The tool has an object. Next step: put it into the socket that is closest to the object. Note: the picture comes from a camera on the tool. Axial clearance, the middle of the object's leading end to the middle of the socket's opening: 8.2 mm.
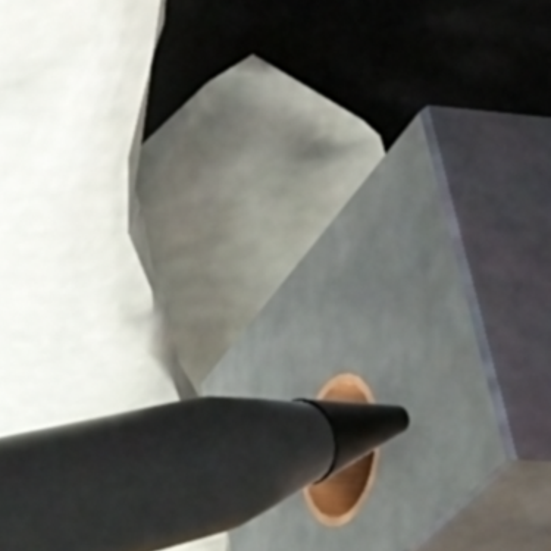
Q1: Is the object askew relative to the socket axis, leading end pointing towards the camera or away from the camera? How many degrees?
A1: away, 18 degrees

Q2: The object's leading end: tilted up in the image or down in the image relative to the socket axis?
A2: up

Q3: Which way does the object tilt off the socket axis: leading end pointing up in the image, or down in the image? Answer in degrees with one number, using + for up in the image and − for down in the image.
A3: +13

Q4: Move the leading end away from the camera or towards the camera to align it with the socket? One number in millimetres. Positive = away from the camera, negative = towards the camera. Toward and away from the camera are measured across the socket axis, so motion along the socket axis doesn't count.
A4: +23.3

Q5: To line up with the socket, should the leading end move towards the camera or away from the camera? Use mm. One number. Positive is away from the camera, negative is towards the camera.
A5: +23.3

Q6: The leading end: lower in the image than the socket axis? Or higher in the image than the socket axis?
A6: higher

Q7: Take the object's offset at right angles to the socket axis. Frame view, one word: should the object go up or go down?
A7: down

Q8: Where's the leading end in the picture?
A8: (398, 419)

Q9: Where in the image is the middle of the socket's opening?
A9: (338, 450)

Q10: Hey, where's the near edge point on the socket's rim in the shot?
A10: (374, 453)

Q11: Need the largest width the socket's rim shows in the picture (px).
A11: 137 px

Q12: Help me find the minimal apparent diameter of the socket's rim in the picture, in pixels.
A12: 69 px

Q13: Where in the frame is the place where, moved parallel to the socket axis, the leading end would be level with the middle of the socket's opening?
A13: (496, 426)

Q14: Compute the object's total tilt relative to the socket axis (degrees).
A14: 22 degrees
